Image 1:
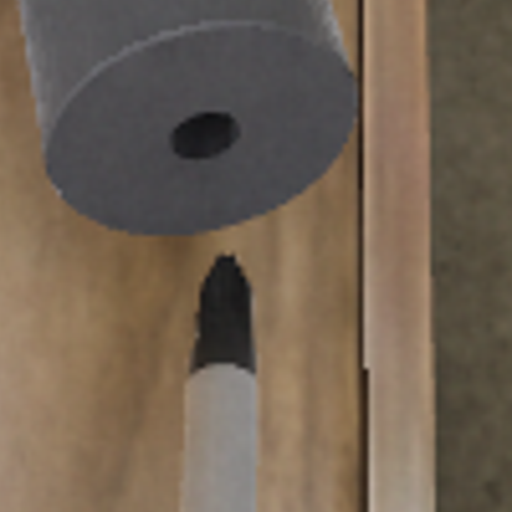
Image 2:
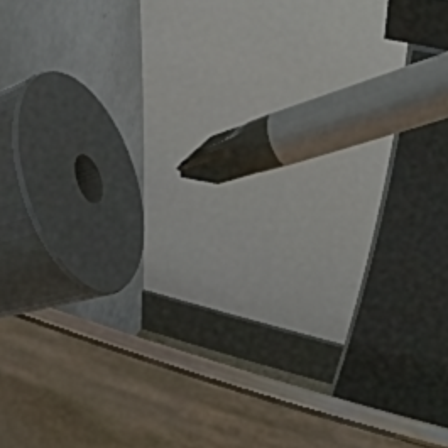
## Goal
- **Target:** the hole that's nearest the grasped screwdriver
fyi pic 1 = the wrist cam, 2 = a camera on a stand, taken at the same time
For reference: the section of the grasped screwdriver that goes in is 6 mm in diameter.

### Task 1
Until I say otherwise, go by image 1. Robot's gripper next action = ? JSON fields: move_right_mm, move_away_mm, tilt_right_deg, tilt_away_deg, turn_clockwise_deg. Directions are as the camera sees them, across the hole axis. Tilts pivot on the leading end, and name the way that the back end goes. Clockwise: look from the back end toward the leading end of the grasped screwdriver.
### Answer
{"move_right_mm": 0.7, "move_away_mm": -2.6, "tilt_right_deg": 11, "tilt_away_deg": 7, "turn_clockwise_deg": 0}
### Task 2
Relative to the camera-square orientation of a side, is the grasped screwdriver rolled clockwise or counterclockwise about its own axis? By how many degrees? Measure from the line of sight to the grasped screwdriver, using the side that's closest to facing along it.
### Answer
Can't tell exactly from this view: somewhere between 15 degrees clockwise and 15 degrees counterclockwise. I'd look again from closer, or from another side.
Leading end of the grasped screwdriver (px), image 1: (225, 258)
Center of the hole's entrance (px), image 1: (204, 136)
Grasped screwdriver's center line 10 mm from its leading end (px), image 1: (223, 348)
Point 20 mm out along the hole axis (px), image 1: (247, 315)
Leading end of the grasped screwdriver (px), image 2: (180, 170)
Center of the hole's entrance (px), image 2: (89, 178)
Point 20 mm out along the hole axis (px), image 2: (233, 130)
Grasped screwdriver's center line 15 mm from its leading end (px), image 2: (288, 136)
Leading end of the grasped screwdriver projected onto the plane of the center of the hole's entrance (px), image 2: (98, 196)
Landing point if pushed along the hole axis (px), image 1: (201, 154)
